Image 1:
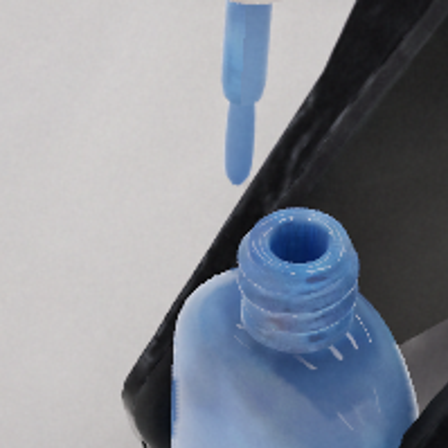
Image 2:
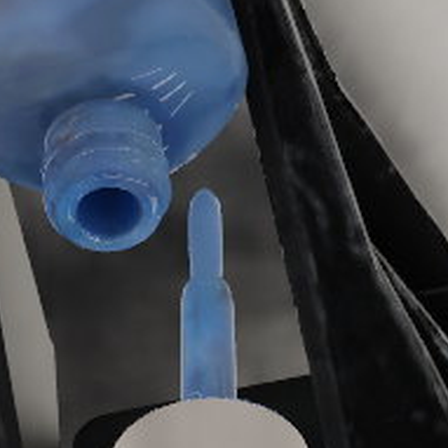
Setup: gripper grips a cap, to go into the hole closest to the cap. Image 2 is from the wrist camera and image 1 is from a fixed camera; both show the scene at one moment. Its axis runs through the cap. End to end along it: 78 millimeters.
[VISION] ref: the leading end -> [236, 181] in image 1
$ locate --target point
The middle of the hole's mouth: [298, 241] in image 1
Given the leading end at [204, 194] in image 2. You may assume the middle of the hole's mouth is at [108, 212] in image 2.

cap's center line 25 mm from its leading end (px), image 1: [248, 12]
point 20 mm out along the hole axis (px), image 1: [301, 97]
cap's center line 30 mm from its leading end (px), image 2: [209, 426]
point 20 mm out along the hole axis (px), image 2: [123, 358]
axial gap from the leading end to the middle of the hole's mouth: 2 mm
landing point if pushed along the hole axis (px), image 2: [202, 181]
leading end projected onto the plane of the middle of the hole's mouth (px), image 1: [236, 194]

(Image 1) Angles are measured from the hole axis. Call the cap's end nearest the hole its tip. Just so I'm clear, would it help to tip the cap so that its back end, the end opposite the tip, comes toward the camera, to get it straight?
No

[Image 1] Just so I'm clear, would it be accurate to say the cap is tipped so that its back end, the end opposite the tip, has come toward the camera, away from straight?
Yes

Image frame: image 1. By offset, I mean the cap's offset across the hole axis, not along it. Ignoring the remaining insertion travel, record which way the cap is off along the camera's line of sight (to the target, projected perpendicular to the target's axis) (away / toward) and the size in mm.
Away, 7 mm

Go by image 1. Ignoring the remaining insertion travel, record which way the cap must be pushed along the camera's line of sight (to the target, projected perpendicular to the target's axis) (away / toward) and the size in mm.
Toward, 7 mm

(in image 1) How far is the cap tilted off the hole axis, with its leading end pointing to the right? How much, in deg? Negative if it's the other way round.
-2

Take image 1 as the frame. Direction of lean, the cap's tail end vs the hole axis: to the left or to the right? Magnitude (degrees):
right, 2°
